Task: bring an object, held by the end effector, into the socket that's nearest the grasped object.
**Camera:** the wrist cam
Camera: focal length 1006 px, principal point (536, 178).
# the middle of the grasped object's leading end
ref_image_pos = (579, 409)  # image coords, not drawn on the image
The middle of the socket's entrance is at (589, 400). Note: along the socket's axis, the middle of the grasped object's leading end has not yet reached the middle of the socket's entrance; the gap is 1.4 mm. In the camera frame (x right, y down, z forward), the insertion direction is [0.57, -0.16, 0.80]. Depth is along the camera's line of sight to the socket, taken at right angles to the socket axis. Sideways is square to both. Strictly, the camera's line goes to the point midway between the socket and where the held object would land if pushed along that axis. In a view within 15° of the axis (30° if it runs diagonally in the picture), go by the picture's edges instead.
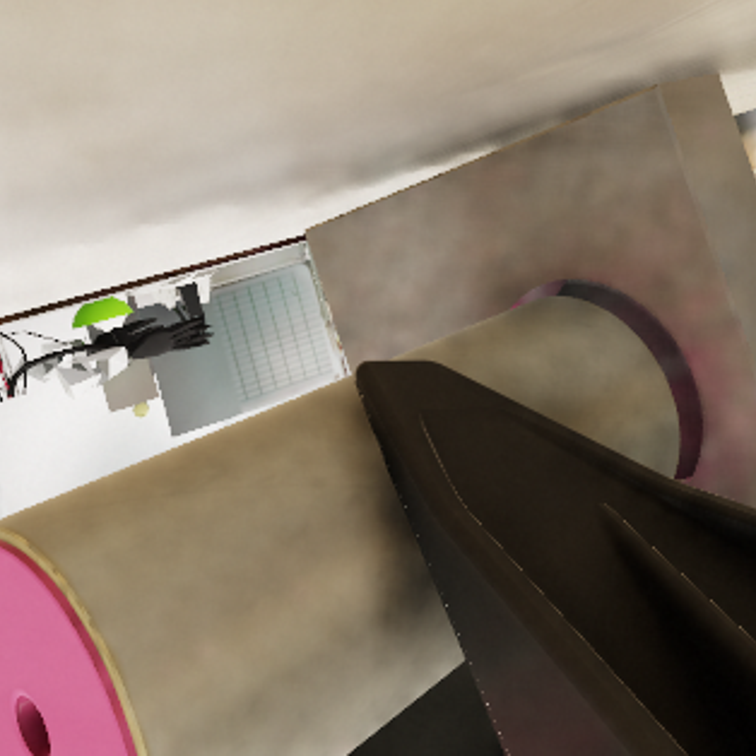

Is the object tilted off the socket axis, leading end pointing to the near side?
yes
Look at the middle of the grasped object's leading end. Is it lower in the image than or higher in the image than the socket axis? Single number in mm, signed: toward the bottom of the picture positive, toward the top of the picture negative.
0.4
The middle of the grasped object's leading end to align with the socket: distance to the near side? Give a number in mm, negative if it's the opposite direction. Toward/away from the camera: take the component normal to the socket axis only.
2.0
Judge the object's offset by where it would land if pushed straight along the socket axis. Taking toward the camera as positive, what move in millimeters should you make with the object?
2.0 mm
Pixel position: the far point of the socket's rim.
(512, 449)
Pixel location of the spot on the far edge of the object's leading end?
(508, 454)
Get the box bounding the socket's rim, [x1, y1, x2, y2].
[491, 279, 701, 519]
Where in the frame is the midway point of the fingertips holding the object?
(349, 467)
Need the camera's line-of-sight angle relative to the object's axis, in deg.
41 degrees
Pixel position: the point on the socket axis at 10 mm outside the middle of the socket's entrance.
(558, 419)
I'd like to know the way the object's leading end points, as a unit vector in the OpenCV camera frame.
[0.60, -0.15, 0.78]
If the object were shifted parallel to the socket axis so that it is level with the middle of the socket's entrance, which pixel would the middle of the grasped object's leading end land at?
(583, 407)
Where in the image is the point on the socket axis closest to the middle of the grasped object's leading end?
(585, 403)
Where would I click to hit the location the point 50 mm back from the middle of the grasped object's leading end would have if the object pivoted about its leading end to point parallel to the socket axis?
(389, 530)
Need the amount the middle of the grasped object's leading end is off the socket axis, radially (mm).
2.1 mm
